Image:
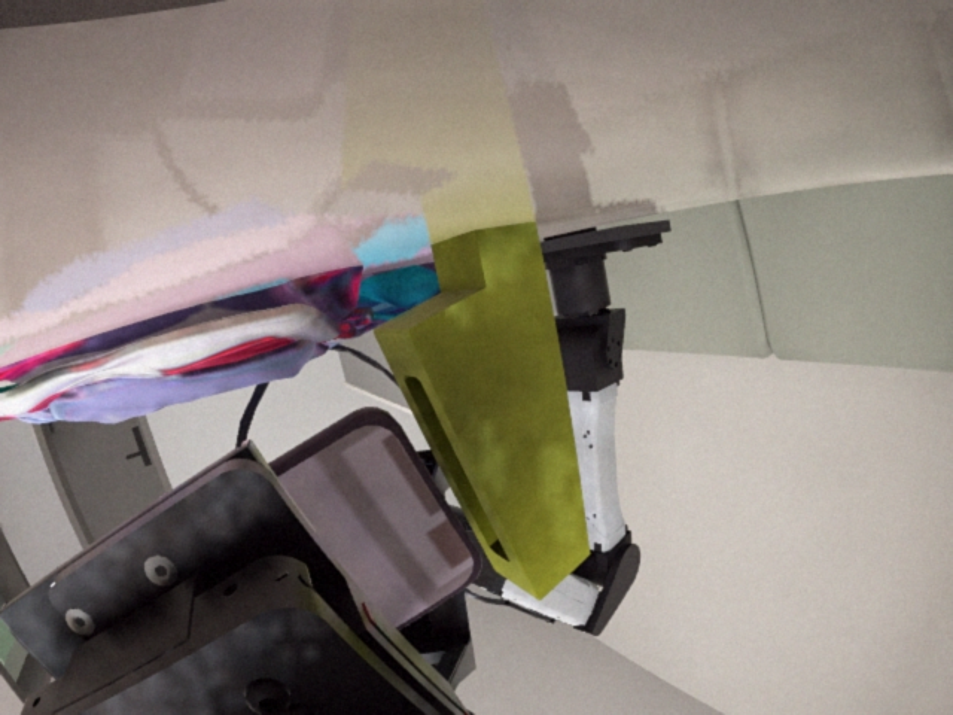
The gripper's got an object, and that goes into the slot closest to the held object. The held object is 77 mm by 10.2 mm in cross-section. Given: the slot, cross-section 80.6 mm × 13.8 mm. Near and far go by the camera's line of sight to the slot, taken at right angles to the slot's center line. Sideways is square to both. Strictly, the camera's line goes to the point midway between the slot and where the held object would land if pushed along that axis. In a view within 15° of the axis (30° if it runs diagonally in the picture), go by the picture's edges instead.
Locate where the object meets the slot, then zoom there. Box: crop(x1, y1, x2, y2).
crop(220, 260, 580, 620)
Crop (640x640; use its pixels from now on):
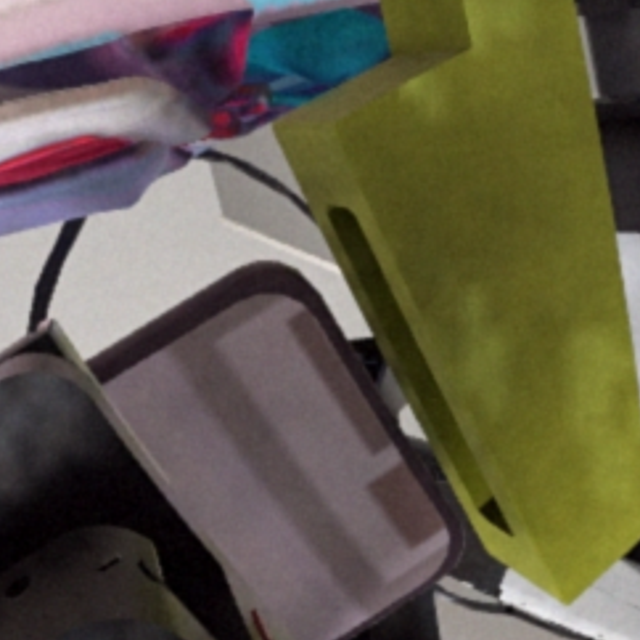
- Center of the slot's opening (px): x=425, y=386
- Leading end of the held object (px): x=389, y=411
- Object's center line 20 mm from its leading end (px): x=301, y=467
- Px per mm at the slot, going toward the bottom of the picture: 5.2
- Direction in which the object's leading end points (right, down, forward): [0.82, -0.50, 0.29]
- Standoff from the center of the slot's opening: 9 mm
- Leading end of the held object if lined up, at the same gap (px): x=390, y=412
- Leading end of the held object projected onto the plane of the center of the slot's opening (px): x=424, y=385
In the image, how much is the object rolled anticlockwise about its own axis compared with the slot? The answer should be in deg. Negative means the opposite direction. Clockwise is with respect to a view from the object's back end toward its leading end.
2
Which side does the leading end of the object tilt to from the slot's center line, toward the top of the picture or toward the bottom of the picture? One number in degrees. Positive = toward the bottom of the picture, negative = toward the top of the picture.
2
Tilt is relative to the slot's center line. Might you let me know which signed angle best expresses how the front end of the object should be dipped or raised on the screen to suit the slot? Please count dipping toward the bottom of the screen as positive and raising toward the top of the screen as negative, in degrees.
-2°
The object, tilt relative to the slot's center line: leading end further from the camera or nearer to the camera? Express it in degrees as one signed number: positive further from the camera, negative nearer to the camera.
-10
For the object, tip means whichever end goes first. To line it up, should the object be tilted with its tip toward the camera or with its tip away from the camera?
Tilt it 10° with its tip away from the camera.
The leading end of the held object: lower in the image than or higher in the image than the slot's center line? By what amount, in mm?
0 mm
